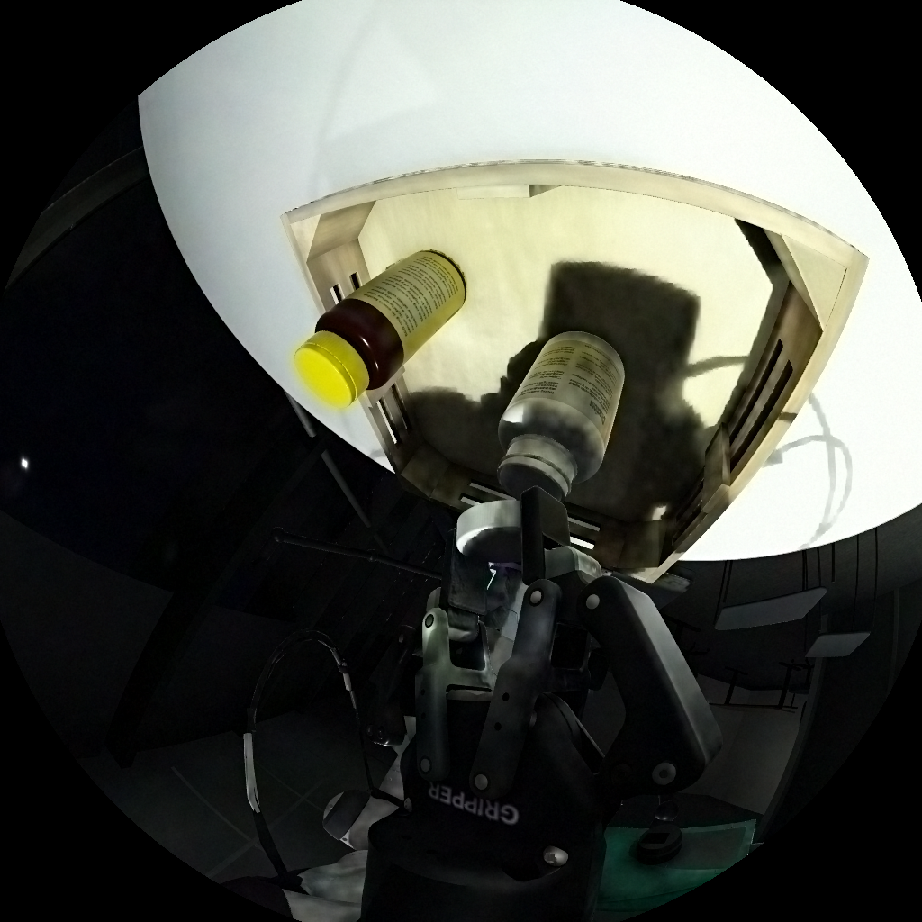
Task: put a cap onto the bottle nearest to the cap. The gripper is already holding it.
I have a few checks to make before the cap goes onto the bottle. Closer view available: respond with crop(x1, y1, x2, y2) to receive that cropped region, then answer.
crop(410, 420, 590, 600)
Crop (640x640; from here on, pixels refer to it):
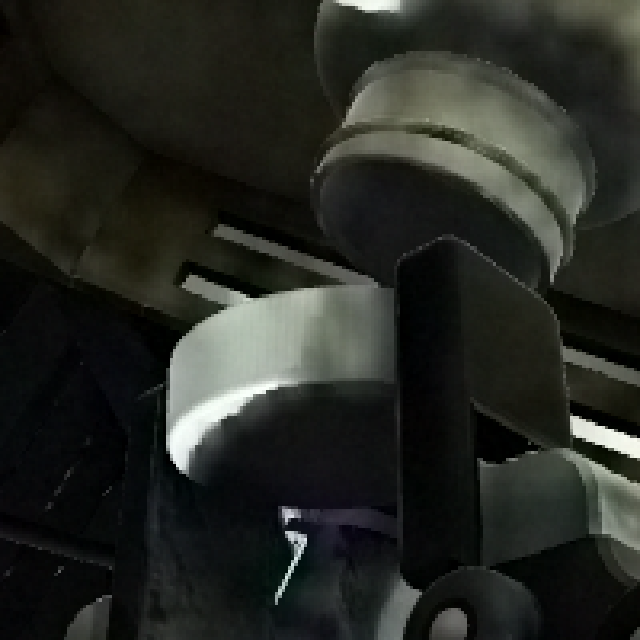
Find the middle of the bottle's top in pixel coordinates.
(426, 241)
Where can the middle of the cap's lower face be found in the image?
(337, 369)
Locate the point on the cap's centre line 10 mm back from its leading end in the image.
(340, 445)
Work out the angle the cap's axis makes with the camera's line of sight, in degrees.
63.8°
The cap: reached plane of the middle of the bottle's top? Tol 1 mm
no
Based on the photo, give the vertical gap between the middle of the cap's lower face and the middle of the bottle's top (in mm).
23.8 mm
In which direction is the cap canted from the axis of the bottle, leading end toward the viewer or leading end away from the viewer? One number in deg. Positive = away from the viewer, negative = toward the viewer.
+5.8
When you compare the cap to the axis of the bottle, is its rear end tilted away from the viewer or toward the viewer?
toward
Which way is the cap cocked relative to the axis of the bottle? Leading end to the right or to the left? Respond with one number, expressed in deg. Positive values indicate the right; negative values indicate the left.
-25.9
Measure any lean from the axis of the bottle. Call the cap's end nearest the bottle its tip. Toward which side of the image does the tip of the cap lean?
Left
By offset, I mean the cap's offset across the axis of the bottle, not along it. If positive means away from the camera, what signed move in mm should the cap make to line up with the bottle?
+3.9 mm
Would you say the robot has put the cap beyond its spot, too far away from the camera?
No
